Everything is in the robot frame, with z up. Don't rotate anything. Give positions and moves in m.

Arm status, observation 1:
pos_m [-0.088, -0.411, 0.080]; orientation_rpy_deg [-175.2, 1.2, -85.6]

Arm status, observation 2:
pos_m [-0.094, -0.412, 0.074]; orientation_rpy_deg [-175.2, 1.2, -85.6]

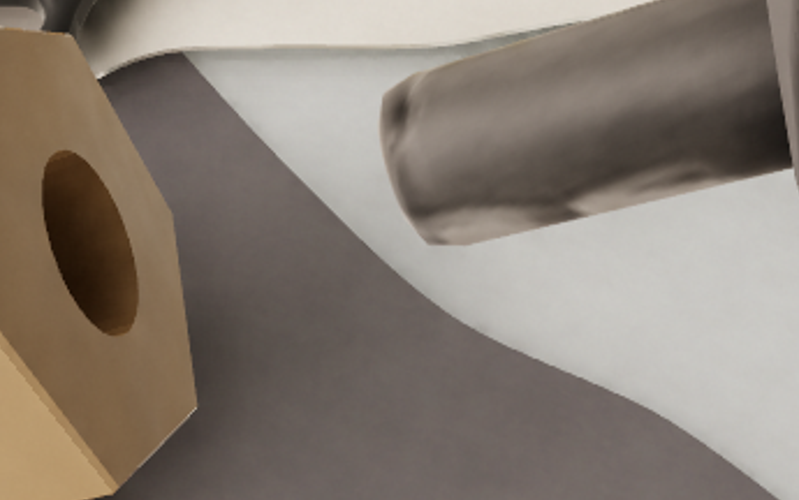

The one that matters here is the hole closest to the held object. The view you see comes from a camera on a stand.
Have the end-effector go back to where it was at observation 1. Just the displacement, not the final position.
[0.006, 0.001, 0.006]
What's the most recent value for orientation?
[-175.2, 1.2, -85.6]
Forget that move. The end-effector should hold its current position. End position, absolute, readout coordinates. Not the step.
[-0.094, -0.412, 0.074]
